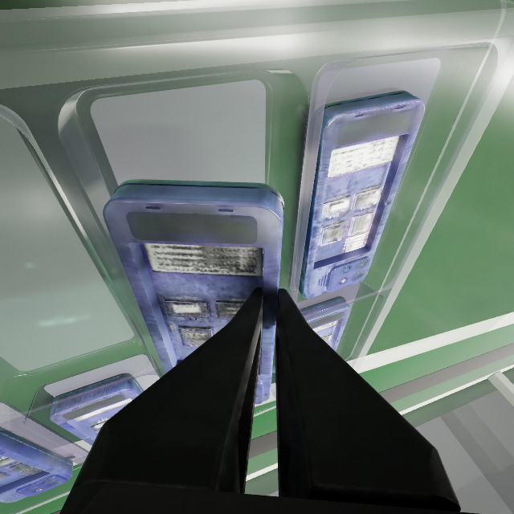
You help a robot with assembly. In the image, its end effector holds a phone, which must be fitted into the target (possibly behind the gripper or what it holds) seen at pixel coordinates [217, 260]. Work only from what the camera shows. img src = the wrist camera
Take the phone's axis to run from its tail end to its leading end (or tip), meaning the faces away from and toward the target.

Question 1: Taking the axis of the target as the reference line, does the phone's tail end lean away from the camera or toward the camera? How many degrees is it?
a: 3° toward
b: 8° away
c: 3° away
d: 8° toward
d
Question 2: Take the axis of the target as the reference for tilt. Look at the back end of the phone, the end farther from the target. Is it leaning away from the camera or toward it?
Toward it
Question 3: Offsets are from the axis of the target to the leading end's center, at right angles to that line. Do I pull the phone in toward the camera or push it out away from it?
Pull it in toward the camera, 7.8 mm.
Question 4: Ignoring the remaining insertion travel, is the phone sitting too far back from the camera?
Yes.
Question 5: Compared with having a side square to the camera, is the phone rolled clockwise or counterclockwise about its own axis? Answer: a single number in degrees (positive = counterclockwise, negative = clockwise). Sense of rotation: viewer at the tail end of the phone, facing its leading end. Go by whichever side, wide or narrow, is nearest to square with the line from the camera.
11
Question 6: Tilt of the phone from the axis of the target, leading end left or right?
right
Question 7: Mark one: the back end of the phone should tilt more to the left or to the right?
right
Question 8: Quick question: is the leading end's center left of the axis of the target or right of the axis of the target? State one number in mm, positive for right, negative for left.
-5.7
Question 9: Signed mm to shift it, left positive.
-5.7 mm
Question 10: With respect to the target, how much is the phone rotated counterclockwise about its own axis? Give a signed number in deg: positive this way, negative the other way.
-1
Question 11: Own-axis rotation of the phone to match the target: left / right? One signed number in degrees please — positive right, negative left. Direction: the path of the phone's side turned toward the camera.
-1
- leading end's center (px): (223, 309)
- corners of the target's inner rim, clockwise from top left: (36, 94), (313, 63), (285, 323), (167, 363)
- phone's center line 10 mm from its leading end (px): (219, 327)
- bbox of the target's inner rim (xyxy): [36, 63, 313, 363]
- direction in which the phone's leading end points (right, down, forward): [0.06, -0.66, 0.75]
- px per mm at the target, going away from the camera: 1.4
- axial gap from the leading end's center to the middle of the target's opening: 22.5 mm
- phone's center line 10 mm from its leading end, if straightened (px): (229, 327)
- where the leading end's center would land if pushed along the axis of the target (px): (210, 274)
